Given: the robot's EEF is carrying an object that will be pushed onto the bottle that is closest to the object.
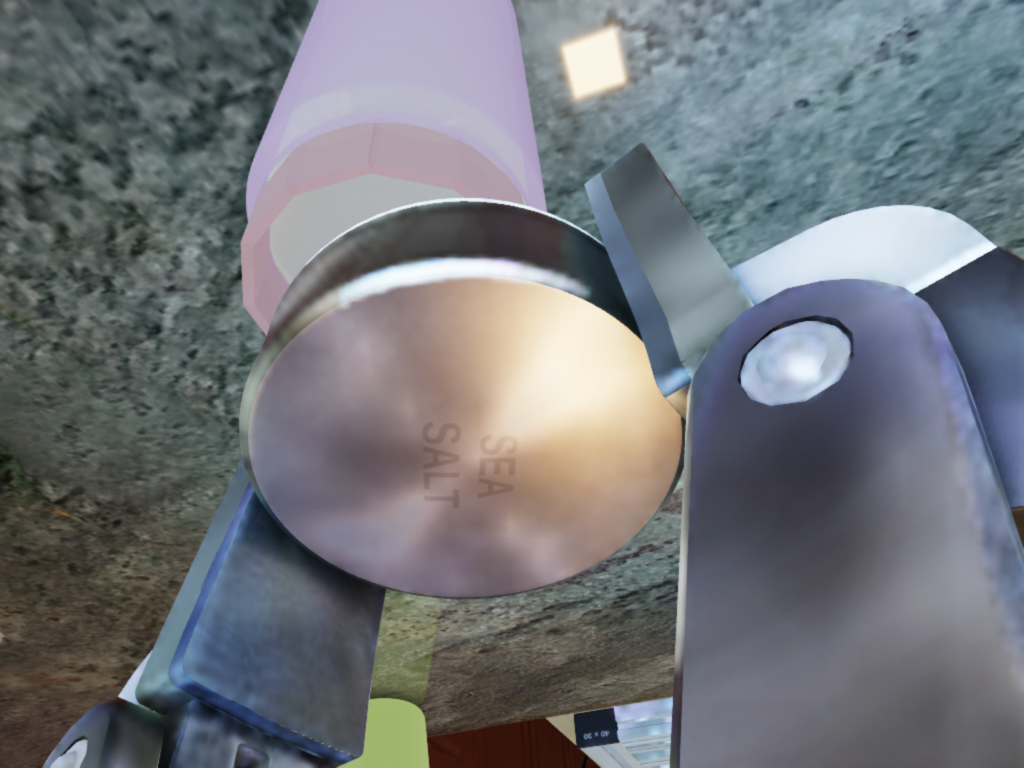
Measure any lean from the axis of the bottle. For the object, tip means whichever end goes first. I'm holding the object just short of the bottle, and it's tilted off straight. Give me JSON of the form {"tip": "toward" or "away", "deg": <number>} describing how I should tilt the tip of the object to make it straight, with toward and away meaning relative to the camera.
{"tip": "toward", "deg": 10.6}

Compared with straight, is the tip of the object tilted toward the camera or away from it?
The tip is tilted 10.6° away from the camera.

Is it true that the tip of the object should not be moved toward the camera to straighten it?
No

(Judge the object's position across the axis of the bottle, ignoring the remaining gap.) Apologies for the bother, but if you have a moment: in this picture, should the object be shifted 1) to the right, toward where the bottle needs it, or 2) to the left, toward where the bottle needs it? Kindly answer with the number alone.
2
